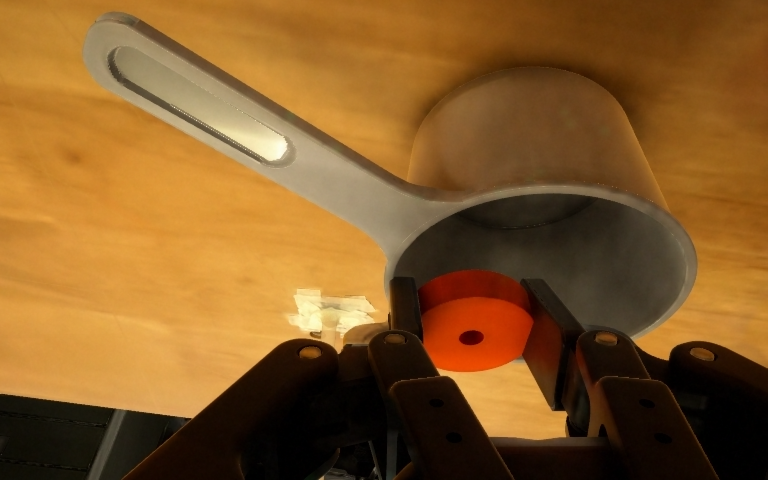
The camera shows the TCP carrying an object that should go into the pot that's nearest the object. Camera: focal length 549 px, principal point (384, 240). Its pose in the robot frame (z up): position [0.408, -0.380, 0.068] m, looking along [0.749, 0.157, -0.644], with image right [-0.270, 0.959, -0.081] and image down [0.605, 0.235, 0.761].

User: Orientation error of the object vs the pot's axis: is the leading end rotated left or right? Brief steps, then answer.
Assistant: Leading end at (467, 310)
10 mm back along its center line: (471, 338)
If it were straight, that would be at (468, 339)
The difference has a component of 3.4 px right
At about 3.52 px/mm, that's 3.4 / 3.52 = 1.0 mm
Its rear end leans asin(1.0 / 10) = 6° that way, so its leading end points left
=> Left
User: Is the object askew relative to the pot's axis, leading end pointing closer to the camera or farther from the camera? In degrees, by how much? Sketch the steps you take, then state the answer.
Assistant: Leading end at (467, 310)
10 mm back along its center line: (471, 338)
If it were straight, that would be at (468, 339)
The difference has a component of 1.4 px closer to the camera
At about 1.81 px/mm, that's 1.4 / 1.81 = 0.8 mm
Its rear end leans asin(0.8 / 10) = 5° that way, so its leading end points farther from the camera
=> Farther, 5°
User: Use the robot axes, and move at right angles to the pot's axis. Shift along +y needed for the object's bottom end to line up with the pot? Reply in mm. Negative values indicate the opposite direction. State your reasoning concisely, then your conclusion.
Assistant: Move right ≈ 18.8 mm, along [-0.45, 0.89, 0.00]
Move farther from the camera ≈ -3.3 mm, along [0.89, 0.45, 0.00]
y: 18.8 × 0.89 + -3.3 × 0.45 = 15.2 mm
=> 15.2
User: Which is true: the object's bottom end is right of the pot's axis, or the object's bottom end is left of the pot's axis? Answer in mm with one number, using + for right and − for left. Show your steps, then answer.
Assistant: Leading end at (467, 310), pot at (531, 292)
Gap along the axis ≈ 3.1 mm
Pushed straight in, it lands at (467, 301)
Its miss has a component of 64.8 px left
Scale that way ≈ 3.44 px/mm
Offset = 64.8 / 3.44 = 18.8 mm
=> -18.8
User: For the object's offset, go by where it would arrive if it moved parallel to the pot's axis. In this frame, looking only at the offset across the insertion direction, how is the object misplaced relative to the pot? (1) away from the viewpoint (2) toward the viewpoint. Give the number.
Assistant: 1
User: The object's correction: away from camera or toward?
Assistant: Toward the camera.
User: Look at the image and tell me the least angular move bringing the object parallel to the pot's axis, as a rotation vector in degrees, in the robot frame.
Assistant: [3, 6, 0]
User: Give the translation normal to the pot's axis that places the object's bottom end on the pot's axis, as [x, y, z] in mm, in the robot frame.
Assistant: [-11.5, 15.3, 0.0]
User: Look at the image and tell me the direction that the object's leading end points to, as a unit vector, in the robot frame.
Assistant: [0.11, -0.05, -0.99]
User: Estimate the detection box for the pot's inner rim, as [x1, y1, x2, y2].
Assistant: [393, 193, 686, 360]
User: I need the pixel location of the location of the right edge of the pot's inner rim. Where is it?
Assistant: (683, 286)
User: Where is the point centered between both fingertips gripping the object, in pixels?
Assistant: (464, 305)
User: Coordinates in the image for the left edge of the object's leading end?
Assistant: (407, 317)
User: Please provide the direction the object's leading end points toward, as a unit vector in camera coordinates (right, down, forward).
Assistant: [0.00, -0.70, 0.72]
